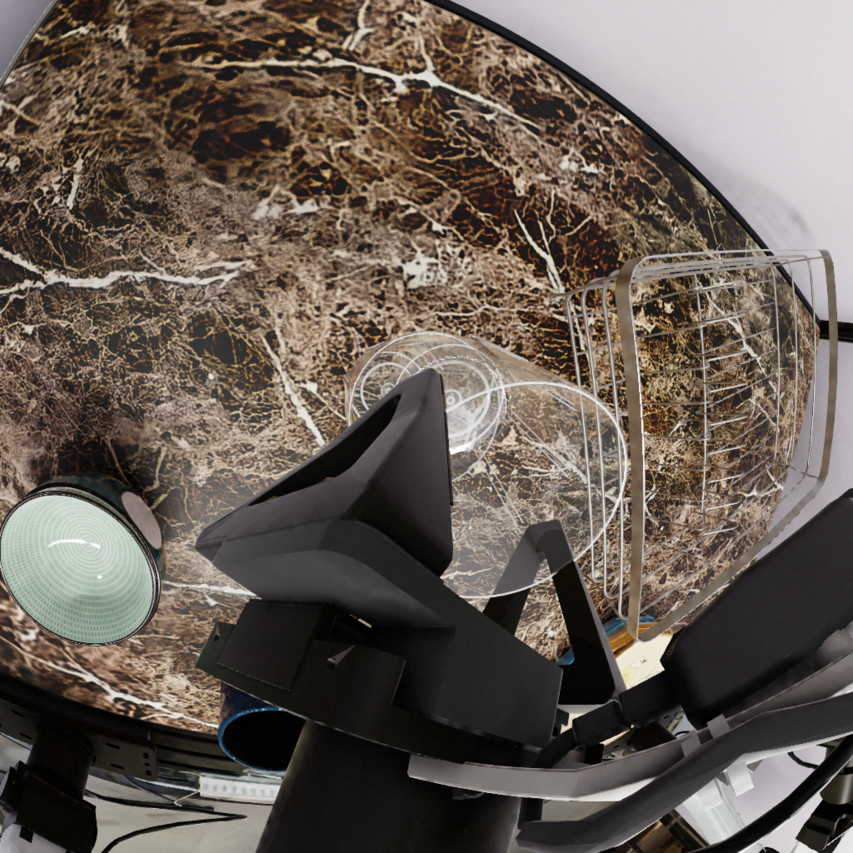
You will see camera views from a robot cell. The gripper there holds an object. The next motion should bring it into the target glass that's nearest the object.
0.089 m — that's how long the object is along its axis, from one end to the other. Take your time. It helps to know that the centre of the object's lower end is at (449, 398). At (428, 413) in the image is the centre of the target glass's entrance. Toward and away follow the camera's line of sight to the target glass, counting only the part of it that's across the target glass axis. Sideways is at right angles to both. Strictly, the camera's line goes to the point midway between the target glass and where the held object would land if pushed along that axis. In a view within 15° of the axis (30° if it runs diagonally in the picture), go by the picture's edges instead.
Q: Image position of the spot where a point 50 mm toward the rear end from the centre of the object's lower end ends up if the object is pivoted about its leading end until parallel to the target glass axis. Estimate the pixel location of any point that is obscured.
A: (497, 418)
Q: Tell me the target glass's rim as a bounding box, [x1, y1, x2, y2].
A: [352, 335, 497, 486]
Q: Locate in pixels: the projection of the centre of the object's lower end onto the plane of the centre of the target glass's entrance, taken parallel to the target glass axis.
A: (440, 395)
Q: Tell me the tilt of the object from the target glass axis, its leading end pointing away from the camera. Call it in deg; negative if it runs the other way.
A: 1
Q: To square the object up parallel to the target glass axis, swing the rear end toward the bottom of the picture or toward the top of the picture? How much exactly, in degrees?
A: Up, 15 deg
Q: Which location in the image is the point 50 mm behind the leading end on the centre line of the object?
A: (479, 448)
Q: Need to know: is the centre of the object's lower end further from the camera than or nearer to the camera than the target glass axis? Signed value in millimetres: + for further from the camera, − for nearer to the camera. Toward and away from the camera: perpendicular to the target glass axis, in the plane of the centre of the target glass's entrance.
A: 1.4
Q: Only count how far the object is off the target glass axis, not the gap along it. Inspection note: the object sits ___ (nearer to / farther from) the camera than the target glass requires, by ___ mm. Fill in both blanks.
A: Farther from, 1.4 mm
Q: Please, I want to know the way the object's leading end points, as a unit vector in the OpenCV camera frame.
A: [-0.18, -0.43, 0.88]
